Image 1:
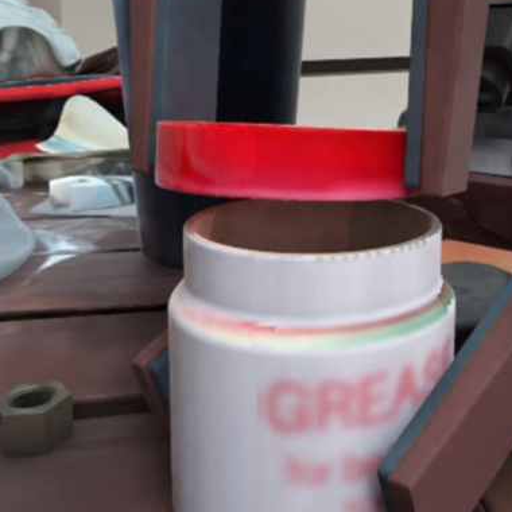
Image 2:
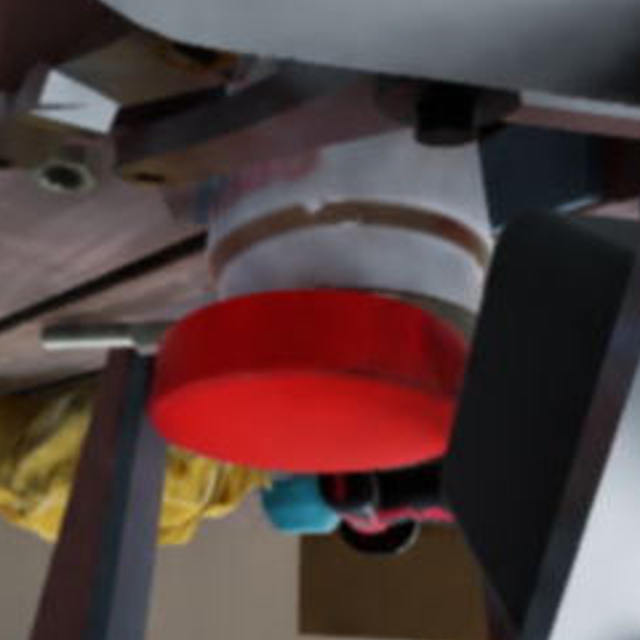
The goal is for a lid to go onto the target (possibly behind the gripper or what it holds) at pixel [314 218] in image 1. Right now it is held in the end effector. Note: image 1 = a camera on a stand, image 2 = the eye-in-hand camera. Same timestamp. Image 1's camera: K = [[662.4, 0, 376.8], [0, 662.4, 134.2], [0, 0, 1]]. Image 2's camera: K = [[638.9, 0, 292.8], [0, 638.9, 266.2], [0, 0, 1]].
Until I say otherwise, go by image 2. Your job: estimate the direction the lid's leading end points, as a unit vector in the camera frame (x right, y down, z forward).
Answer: [0.02, -0.85, 0.53]
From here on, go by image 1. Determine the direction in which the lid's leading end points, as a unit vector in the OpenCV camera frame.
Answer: [-0.04, 1.00, 0.01]
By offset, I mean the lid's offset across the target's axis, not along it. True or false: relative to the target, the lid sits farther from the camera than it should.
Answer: True
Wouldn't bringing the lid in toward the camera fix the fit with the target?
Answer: Yes
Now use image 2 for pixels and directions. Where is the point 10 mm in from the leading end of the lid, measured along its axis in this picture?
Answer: (312, 417)
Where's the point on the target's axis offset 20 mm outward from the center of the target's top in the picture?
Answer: (354, 450)
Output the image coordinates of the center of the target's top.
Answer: (350, 343)
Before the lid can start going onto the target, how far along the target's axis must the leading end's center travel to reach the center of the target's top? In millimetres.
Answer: 5 mm
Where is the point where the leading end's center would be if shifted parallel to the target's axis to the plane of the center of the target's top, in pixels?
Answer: (312, 336)
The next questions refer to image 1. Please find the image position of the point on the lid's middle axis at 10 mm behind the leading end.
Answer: (296, 137)
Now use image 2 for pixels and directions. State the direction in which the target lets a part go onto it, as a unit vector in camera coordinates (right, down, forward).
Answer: [0.00, -0.90, 0.44]
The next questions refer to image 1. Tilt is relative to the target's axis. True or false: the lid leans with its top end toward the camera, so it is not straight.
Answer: False
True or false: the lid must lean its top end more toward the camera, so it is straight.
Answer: True
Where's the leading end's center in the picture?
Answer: (294, 185)
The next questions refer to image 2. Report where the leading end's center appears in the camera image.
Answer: (312, 364)
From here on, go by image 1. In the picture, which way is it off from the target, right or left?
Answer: left
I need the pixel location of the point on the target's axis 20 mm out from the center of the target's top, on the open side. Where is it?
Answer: (315, 120)
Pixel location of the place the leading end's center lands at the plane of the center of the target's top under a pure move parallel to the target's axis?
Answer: (294, 210)
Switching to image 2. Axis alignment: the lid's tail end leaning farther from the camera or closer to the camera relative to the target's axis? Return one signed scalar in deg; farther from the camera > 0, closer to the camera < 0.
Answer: -6
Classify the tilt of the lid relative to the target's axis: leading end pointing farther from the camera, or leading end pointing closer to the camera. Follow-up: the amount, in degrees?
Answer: farther, 6 degrees
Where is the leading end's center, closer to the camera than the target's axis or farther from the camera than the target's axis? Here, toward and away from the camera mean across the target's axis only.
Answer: closer
